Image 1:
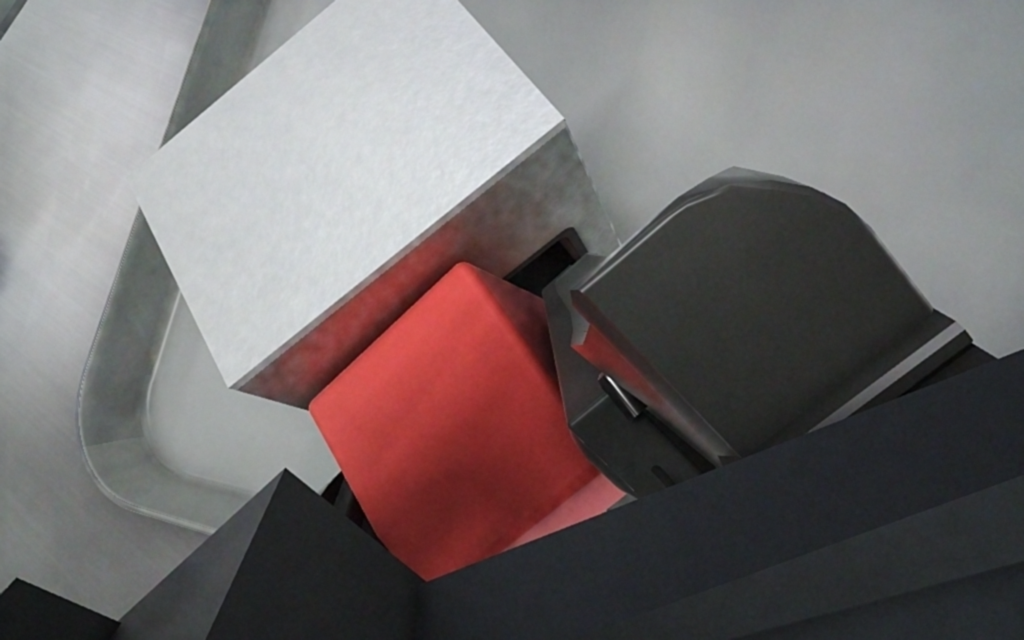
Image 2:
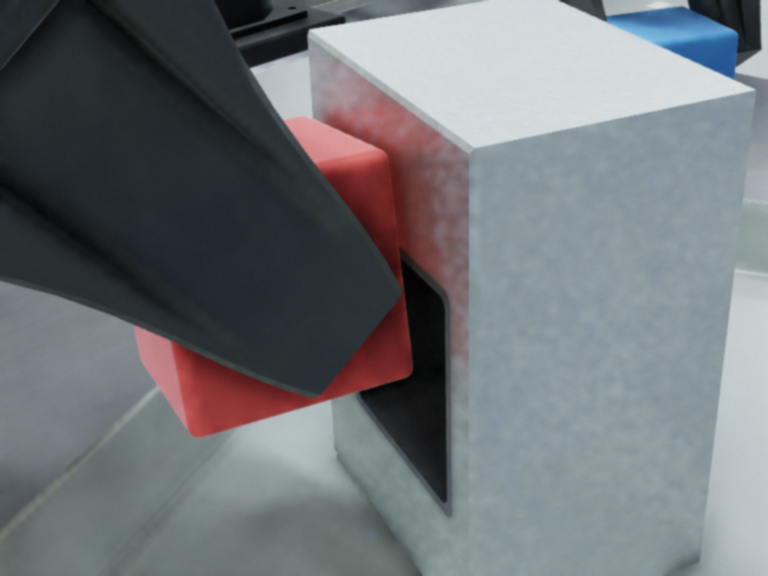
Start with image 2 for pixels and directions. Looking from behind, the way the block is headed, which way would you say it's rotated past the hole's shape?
Counterclockwise.
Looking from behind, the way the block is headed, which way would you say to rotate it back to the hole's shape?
Clockwise.
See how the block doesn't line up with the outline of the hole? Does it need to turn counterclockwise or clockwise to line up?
clockwise
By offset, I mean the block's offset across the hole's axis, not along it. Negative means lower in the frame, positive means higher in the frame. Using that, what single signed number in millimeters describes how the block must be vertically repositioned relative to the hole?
-19.9 mm
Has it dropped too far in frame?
No
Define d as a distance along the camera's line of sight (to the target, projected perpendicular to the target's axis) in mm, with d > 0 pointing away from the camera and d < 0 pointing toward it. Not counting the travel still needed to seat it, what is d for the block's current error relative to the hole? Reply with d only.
1.3
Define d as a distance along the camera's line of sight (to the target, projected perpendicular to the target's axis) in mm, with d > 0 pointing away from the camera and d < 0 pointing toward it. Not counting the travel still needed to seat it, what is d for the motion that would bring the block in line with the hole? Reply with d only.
-1.3
